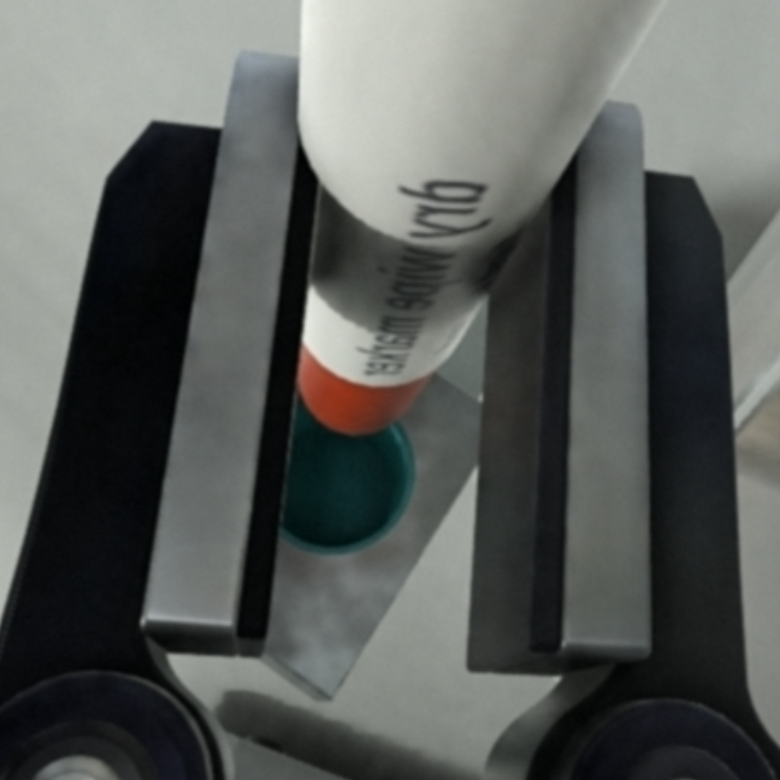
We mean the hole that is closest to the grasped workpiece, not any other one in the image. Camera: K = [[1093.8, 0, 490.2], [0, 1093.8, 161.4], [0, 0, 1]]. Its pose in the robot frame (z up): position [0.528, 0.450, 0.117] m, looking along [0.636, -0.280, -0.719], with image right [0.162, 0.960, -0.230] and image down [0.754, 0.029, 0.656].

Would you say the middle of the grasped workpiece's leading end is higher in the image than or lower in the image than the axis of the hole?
Higher
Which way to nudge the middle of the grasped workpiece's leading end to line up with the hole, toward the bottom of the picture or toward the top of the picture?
Down
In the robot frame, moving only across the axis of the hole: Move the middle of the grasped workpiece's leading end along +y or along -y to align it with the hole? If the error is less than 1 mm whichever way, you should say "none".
none
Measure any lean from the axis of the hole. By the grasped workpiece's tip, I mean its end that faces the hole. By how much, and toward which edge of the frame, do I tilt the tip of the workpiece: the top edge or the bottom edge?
3° toward the bottom edge
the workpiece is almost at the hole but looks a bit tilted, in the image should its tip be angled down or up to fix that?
its tip should be angled down.
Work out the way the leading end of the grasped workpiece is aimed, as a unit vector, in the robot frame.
[0.84, -0.41, -0.35]
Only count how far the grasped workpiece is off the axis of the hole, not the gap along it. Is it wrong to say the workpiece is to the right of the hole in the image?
No
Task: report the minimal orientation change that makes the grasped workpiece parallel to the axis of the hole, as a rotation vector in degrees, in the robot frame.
[-1, -3, 0]
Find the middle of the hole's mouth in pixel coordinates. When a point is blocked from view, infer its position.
[335, 470]
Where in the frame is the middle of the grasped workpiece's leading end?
[358, 374]
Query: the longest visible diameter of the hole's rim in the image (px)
152 px
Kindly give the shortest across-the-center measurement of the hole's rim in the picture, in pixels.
146 px
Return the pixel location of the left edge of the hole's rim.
[260, 467]
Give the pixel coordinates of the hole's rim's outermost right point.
[408, 472]
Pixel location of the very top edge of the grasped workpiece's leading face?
[362, 316]
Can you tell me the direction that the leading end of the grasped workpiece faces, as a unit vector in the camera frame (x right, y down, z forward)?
[-0.17, 0.39, 0.90]
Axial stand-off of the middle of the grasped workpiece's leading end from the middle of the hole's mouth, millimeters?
Hard to tell when looking along the axis: roughly 0 to 14 mm. A look from the side would settle it.
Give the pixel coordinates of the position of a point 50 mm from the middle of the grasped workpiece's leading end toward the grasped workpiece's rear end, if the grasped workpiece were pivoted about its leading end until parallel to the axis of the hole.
[401, 227]
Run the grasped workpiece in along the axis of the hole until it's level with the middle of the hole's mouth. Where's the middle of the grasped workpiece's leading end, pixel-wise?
[356, 381]
